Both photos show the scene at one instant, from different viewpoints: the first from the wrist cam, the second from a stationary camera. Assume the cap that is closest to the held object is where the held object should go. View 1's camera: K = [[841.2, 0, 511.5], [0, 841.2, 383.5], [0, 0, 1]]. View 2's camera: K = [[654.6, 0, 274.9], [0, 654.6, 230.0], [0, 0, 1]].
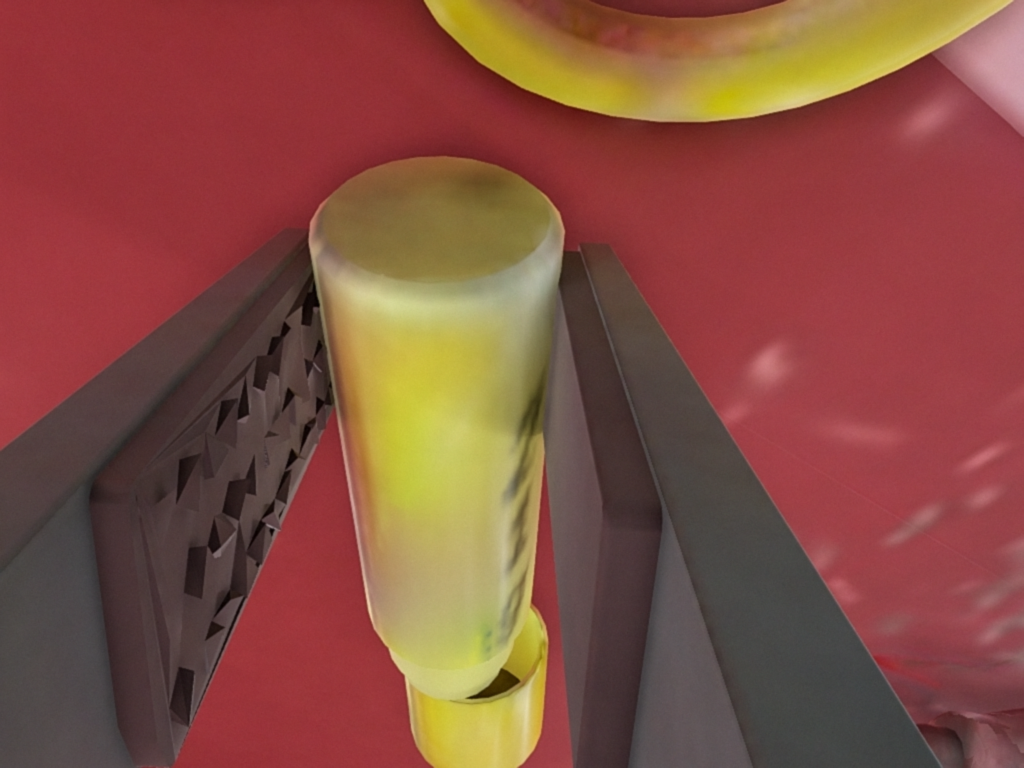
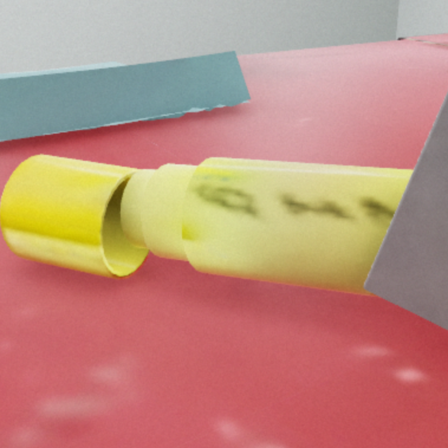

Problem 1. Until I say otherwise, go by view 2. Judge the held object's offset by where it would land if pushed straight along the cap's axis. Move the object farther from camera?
No

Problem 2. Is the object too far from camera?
Yes

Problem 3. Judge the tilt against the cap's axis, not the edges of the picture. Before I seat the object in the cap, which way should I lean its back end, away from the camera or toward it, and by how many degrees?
Away from the camera, by 3 degrees.

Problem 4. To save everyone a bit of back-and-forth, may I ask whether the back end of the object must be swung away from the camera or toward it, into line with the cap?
Away

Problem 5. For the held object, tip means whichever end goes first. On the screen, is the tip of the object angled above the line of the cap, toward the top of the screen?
No

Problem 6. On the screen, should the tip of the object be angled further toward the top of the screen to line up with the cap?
Yes

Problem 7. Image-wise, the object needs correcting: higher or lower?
Lower

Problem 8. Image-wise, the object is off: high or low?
High

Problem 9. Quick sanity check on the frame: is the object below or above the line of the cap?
Above
